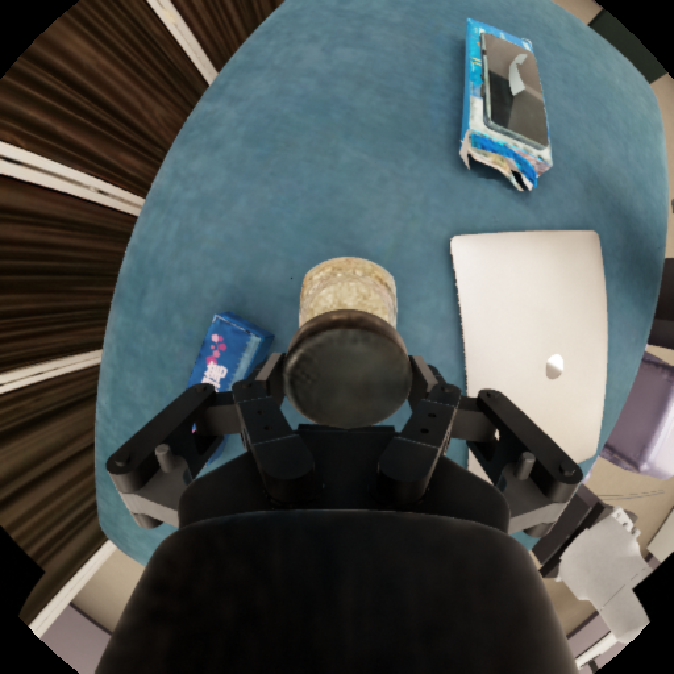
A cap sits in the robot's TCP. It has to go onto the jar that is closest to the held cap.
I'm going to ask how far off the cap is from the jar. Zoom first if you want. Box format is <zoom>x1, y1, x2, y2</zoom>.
<zoom>240, 240, 450, 450</zoom>
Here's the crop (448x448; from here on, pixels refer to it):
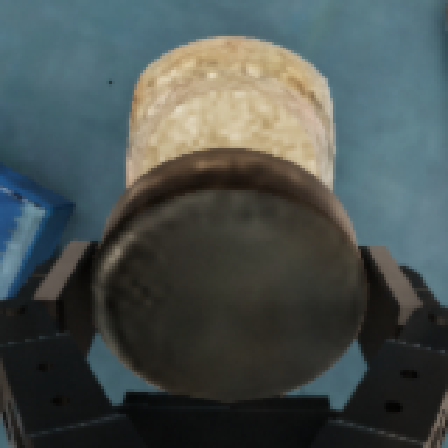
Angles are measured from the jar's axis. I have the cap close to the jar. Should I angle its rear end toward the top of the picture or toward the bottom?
Top
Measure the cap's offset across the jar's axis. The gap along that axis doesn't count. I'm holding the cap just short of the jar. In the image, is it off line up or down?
down
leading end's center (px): [228, 264]
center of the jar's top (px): [229, 180]
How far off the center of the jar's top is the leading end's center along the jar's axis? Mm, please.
Can't tell exactly from nearly end-on: roughly 17 to 37 mm. A look from the side would settle it.
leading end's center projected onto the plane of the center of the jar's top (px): [229, 241]
